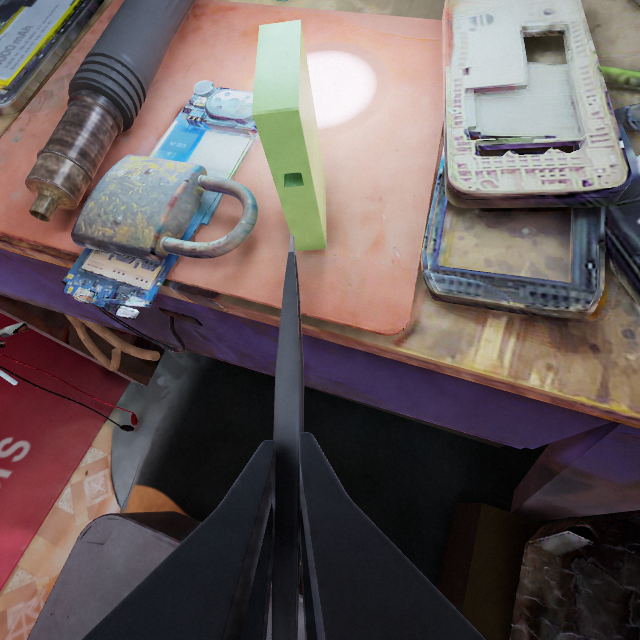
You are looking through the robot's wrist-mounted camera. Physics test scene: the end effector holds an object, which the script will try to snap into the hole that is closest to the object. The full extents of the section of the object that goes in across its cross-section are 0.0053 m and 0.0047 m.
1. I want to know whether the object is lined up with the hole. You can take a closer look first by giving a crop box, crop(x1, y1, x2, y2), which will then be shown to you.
crop(150, 110, 350, 310)
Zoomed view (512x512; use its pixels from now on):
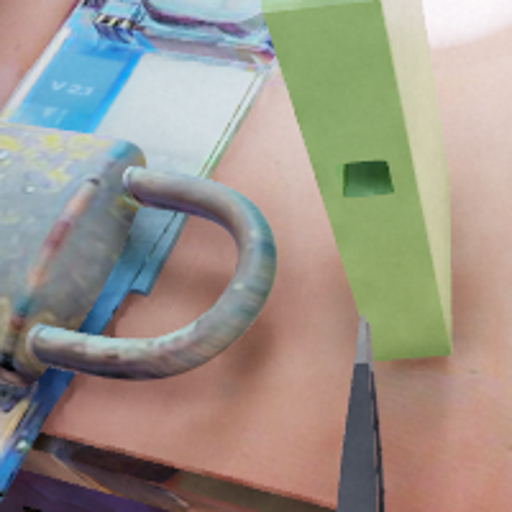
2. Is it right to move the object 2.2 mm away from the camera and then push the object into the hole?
Not yet. Swing the object's tail end 5° towards the camera, pivoting on its leading end. Roll it 6° clockwise, as seen from its tail end. Then make that move, and slide it straight in.
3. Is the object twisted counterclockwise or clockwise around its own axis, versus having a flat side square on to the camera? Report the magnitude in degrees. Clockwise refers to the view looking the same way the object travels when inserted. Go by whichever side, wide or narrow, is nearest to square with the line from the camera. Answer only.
Counterclockwise, 18°
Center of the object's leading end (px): [365, 319]
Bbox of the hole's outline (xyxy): [333, 159, 394, 198]
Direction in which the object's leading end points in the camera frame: [0.00, -0.95, 0.33]
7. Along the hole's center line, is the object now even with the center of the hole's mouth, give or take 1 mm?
No
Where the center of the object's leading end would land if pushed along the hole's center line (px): [369, 167]
